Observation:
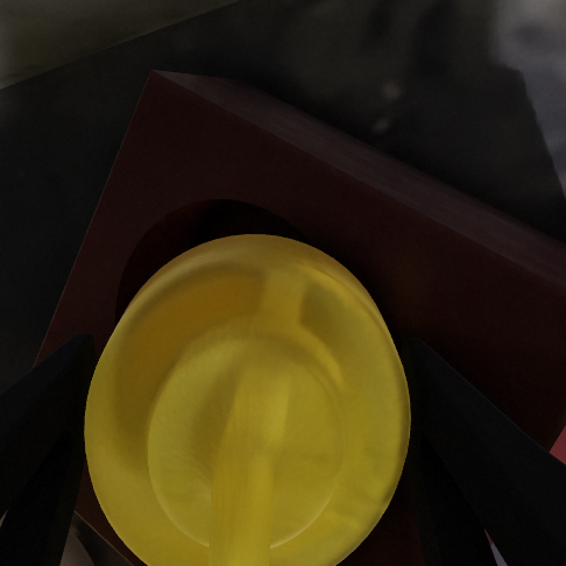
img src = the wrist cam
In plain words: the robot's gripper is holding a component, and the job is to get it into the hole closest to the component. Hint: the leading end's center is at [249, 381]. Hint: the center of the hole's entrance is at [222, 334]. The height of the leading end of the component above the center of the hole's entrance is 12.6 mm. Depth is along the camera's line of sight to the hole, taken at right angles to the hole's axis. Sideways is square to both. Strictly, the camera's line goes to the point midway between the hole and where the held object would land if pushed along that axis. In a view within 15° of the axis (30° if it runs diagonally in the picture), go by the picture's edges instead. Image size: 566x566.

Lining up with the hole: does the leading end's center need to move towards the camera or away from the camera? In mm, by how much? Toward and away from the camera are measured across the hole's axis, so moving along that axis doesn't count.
away, 6.5 mm

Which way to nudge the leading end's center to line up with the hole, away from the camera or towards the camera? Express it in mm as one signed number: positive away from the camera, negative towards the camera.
+6.5

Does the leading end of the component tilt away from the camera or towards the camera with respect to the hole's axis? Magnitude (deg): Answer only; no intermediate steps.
away, 16°

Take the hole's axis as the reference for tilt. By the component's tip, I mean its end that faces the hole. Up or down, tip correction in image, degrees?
Down 16°

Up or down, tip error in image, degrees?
Up 16°
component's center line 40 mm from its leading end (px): [240, 548]
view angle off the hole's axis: 34°
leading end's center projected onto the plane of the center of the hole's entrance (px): [274, 354]
